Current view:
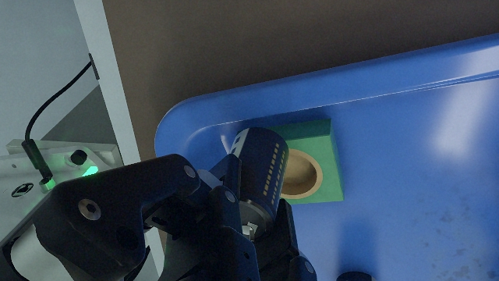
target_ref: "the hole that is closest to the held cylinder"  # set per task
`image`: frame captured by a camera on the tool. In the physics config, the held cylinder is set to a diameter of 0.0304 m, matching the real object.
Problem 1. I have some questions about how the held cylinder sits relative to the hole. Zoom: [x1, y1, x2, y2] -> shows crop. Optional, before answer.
[140, 40, 340, 240]
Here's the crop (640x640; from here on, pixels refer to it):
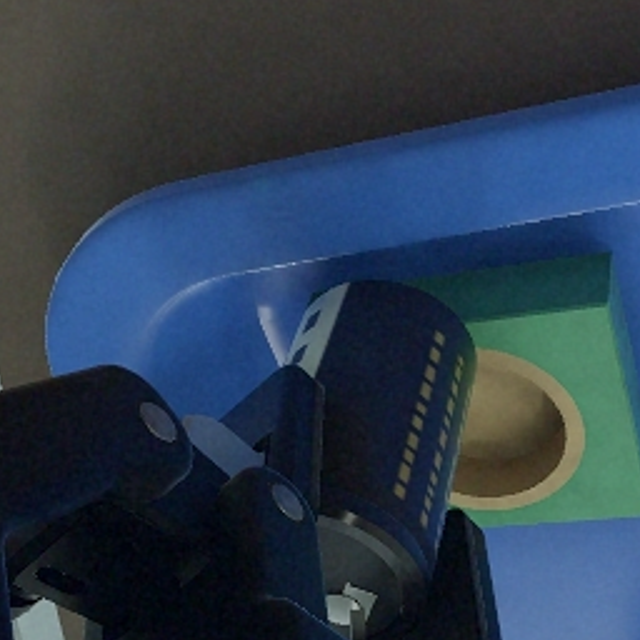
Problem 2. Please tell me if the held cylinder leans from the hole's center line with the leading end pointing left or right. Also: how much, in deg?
right, 1°
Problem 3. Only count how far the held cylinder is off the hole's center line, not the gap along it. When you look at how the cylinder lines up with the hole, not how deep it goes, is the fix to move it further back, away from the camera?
Yes
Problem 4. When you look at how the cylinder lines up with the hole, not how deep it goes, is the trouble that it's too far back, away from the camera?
No
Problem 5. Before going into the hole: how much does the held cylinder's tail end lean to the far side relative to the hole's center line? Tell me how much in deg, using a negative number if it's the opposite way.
2
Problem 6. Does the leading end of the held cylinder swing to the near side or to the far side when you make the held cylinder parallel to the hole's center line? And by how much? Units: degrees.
far side, 2°
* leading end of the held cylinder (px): [387, 351]
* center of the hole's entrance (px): [477, 432]
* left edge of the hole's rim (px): [392, 412]
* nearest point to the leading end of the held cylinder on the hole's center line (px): [472, 460]
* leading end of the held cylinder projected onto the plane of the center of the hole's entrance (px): [394, 325]
